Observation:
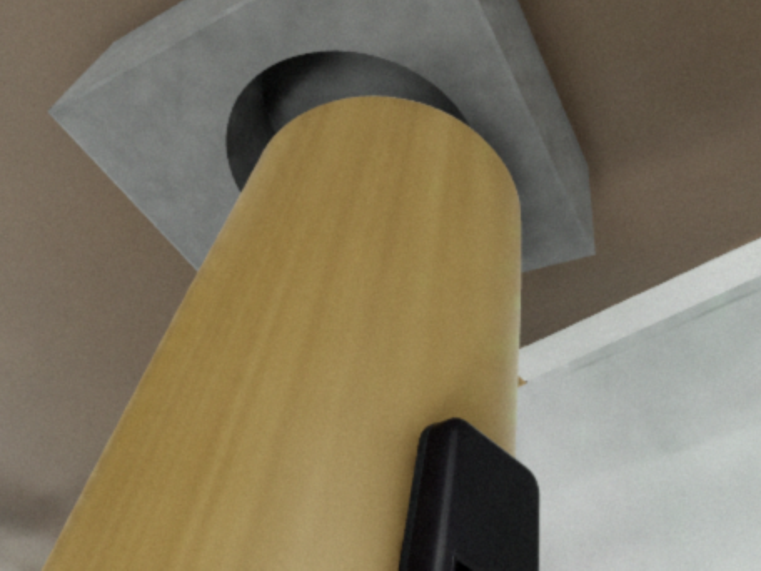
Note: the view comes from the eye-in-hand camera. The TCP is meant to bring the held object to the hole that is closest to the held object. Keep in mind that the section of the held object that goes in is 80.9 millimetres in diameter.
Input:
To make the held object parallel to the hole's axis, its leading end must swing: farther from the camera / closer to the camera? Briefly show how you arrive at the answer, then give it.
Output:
If it were straight, the held object would be seen about 42° from end-on
It's seen about 39° from end-on
Its tail end leans 42 - 39 = 3° closer to the camera, so its leading end points farther from the camera
Final answer: Closer
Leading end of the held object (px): [383, 212]
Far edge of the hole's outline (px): [327, 259]
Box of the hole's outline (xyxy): [226, 50, 482, 265]
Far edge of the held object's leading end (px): [355, 299]
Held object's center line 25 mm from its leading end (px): [369, 267]
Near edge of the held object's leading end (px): [420, 100]
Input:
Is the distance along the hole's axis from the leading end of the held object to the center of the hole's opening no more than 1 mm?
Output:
No
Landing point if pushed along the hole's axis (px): [391, 182]
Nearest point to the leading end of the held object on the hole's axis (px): [340, 202]
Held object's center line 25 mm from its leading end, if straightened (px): [368, 271]
